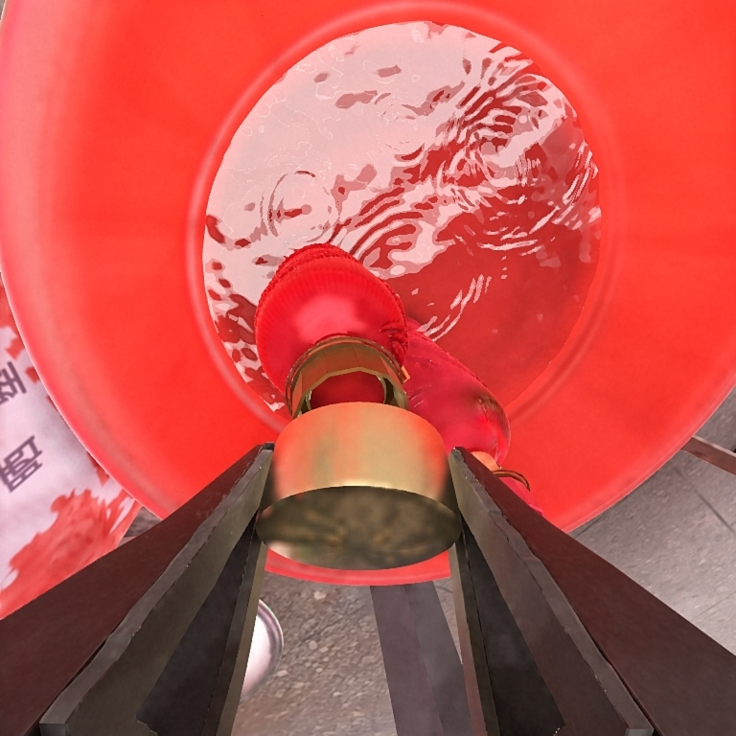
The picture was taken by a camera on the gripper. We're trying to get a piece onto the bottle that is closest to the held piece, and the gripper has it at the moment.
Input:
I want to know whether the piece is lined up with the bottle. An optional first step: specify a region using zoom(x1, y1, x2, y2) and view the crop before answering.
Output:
zoom(180, 240, 560, 620)
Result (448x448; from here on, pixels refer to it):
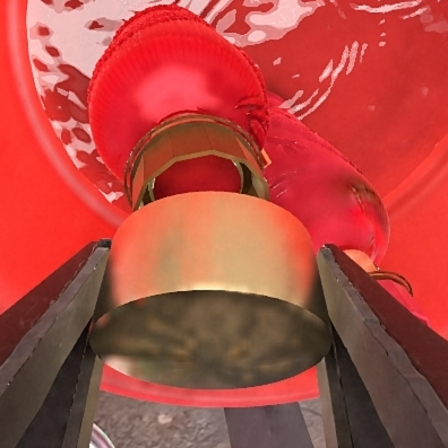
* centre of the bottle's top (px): [204, 212]
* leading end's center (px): [212, 255]
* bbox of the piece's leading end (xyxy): [113, 189, 312, 302]
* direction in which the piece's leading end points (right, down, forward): [0.00, -0.68, 0.73]
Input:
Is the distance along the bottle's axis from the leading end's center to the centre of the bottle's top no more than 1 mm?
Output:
no
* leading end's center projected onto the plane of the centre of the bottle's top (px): [199, 198]
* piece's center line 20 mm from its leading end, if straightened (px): [229, 322]
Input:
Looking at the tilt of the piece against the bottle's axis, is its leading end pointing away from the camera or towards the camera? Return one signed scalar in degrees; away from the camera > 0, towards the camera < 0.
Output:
-15
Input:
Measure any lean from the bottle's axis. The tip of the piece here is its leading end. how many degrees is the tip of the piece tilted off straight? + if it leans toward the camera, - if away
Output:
+15°
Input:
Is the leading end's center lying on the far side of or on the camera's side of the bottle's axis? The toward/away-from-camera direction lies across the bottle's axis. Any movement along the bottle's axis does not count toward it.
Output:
camera's side
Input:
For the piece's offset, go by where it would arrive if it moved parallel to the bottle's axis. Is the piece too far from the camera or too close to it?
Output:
Too close to the camera, by 5.6 mm.
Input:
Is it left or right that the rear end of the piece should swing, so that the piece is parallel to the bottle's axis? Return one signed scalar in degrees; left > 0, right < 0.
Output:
-13
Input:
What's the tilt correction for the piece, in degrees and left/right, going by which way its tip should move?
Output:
13° left
